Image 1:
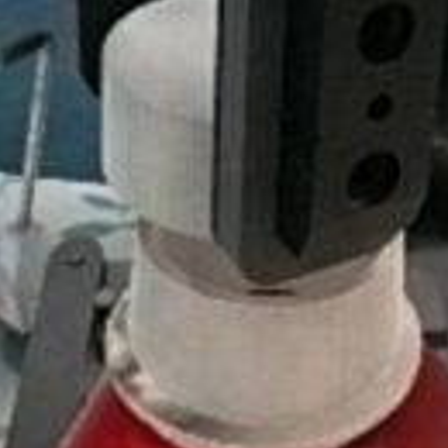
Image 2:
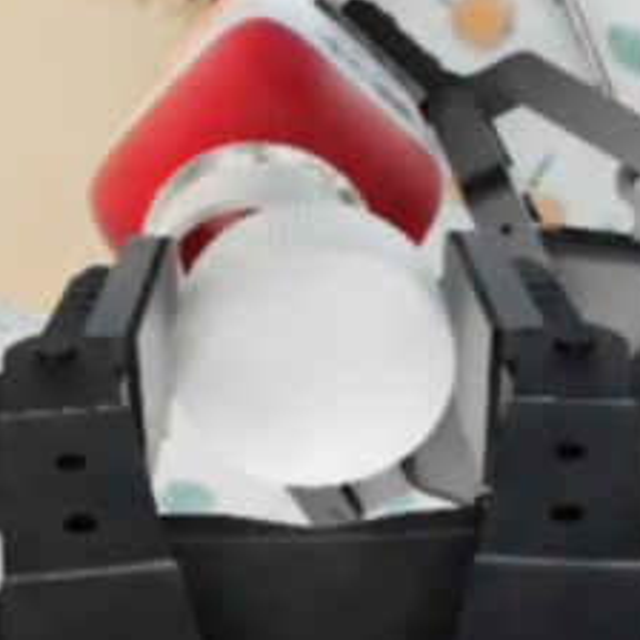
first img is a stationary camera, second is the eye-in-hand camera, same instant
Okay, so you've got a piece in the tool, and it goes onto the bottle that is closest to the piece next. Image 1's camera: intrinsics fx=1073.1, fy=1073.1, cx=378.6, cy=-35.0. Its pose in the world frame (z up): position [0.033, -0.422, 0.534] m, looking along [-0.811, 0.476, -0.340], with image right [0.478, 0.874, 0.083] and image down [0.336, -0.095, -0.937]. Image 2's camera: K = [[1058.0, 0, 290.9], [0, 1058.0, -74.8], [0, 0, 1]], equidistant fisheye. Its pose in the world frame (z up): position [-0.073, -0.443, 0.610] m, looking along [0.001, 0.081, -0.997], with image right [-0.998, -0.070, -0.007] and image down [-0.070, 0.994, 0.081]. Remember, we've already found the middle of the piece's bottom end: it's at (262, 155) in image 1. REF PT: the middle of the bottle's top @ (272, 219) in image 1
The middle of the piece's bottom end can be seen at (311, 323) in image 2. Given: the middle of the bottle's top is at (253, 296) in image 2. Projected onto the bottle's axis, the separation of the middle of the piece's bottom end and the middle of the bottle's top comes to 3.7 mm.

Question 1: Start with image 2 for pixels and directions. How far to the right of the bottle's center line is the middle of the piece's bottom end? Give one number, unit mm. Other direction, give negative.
+9.0

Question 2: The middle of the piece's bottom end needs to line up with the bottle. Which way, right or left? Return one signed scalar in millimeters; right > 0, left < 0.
-9.0

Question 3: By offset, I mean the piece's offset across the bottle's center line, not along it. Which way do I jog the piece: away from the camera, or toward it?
toward

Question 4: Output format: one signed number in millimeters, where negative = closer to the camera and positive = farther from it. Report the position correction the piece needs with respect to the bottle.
-2.6
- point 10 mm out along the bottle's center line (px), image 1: (276, 148)
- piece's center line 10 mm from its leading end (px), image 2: (311, 353)
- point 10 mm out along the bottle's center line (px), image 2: (251, 324)
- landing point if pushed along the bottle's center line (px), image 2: (310, 313)
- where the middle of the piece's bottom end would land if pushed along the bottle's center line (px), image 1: (261, 179)
